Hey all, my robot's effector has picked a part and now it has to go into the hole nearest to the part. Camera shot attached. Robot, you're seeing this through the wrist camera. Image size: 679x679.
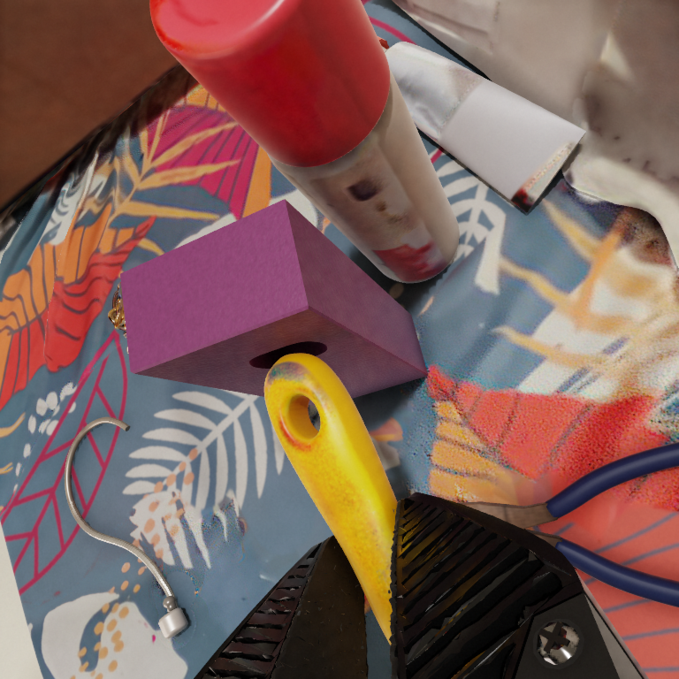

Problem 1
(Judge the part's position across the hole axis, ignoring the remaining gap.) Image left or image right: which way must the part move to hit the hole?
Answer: Image right
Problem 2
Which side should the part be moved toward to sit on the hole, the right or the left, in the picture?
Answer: right
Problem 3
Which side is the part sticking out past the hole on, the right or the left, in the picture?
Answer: left
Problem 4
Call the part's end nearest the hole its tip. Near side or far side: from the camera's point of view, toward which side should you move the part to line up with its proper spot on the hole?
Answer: Far side
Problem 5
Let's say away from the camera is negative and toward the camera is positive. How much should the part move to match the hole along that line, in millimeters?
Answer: -10.1 mm
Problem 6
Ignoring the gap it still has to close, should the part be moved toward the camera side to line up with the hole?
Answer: No
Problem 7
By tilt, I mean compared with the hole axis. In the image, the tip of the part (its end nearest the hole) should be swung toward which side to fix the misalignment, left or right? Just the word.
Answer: right
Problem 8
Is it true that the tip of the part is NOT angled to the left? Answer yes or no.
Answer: no
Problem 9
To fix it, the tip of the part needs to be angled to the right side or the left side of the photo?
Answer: It needs to be angled to the right side.
